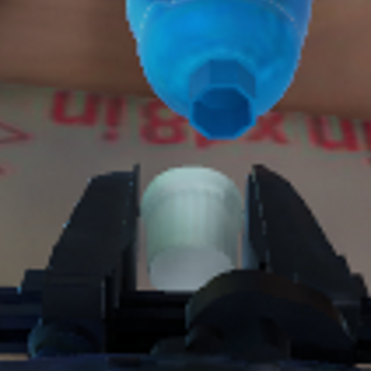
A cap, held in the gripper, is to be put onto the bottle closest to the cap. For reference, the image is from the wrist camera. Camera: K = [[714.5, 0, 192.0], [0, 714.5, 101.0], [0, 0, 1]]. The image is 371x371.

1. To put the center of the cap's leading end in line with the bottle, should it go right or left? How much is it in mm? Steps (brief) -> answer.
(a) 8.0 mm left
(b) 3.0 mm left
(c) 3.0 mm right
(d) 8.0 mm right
Leading end at (192, 202), bottle at (222, 112)
Gap along the axis ≈ 28.1 mm
Pushed straight on, it lands at (194, 135)
Its miss has a component of 27.9 px left
Scale that way ≈ 3.5 px/mm
Offset = 27.9 / 3.5 = 8.0 mm
Answer: d
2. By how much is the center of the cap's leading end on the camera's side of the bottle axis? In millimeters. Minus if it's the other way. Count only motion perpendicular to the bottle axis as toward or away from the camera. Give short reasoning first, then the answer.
Leading end at (192, 202), bottle at (222, 112)
Gap along the axis ≈ 28.1 mm
Pushed straight on, it lands at (194, 135)
Its miss has a component of 23.2 px away from the camera
Scale that way ≈ 2.8 px/mm
Offset = 23.2 / 2.8 = 8.3 mm
Answer: -8.3
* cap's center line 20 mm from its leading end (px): (191, 262)
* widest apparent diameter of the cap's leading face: 101 px
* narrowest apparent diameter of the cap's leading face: 73 px
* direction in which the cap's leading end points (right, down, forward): [0.01, -0.58, 0.81]
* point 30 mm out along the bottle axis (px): (224, 183)
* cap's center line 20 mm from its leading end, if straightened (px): (190, 261)
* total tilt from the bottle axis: 1 deg
